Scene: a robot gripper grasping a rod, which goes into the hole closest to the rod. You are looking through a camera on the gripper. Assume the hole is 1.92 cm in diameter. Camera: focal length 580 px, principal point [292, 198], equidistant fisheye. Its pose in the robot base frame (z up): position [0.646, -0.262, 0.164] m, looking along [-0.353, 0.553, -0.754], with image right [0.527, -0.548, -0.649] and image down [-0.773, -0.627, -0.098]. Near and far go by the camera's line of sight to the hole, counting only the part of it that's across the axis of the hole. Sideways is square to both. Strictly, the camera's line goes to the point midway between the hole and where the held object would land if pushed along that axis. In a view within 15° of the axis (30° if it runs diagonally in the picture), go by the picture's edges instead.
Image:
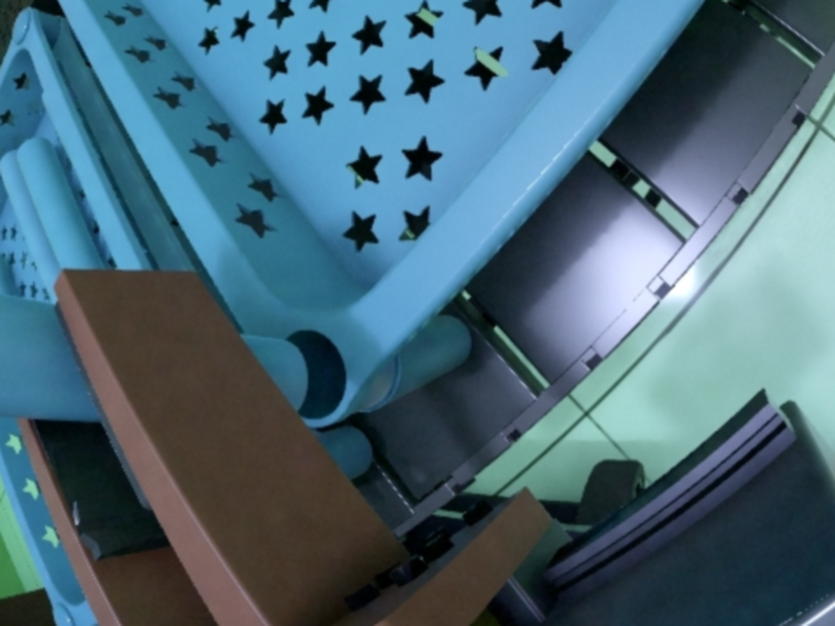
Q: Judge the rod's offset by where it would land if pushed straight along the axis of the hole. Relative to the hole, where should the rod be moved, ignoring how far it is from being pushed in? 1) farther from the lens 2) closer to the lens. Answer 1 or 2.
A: 2
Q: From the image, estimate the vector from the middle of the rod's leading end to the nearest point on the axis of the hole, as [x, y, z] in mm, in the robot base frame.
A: [3.5, -2.0, 0.0]
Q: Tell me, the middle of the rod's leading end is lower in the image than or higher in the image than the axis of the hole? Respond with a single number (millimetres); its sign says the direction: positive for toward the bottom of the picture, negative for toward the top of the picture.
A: 0
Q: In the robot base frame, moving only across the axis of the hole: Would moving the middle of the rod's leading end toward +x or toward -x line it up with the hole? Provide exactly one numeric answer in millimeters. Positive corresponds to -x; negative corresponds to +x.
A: -4
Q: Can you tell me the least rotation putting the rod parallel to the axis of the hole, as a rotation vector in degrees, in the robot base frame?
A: [12, -1, 0]
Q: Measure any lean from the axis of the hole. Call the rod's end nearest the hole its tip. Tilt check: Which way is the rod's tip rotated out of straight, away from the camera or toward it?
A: The tip is rotated 6° toward the camera.
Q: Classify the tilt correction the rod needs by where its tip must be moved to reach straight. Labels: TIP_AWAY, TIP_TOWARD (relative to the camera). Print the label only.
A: TIP_AWAY
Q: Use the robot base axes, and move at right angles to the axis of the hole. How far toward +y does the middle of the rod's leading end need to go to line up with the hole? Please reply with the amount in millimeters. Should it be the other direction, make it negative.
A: -2
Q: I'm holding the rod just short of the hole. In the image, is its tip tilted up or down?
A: Down
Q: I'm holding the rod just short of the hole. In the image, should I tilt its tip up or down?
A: Up
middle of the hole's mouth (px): [307, 375]
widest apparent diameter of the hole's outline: 90 px
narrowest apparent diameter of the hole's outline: 70 px
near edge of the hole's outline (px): [344, 367]
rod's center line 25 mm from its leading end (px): [181, 375]
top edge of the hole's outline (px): [298, 330]
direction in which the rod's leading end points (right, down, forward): [0.74, 0.23, 0.63]
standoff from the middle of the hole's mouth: 4 mm
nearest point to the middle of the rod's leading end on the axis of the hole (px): [296, 377]
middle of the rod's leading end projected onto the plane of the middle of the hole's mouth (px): [294, 378]
